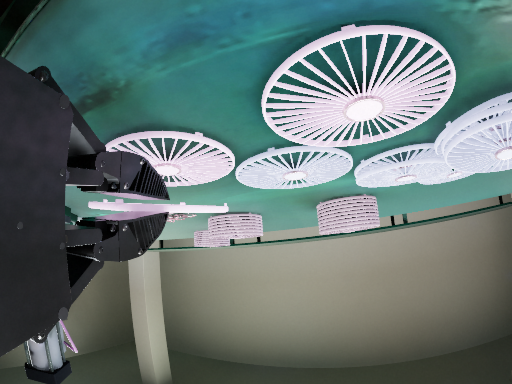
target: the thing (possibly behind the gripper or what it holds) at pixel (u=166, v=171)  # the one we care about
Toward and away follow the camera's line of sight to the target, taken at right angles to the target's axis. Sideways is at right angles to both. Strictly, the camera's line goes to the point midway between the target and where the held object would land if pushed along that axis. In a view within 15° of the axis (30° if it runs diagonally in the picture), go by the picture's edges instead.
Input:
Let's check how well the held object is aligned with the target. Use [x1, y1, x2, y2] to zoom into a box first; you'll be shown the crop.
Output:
[80, 120, 260, 300]
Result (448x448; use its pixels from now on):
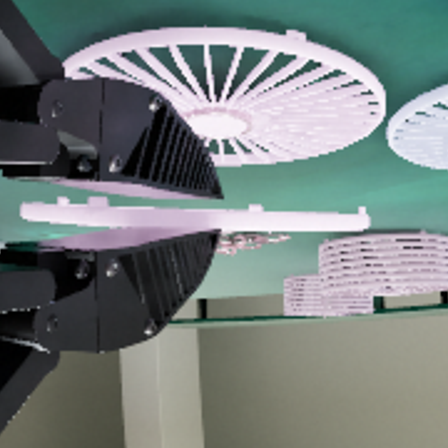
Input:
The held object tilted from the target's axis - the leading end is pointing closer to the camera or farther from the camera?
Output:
closer
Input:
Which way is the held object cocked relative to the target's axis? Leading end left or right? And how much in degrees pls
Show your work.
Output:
Leading end at [195, 202]
10 mm back along its center line: [194, 227]
If it were straight, that would be at [195, 226]
The difference has a component of 0.4 px left
At about 2.44 px/mm, that's 0.4 / 2.44 = 0.2 mm
Its back end leans asin(0.2 / 10) = 1° that way, so its leading end points right
=> 1 degree right
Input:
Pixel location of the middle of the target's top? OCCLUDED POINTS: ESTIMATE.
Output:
[215, 127]
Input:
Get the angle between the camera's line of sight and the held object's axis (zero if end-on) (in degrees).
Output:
90
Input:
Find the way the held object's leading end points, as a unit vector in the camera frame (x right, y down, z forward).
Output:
[0.02, -1.00, 0.06]
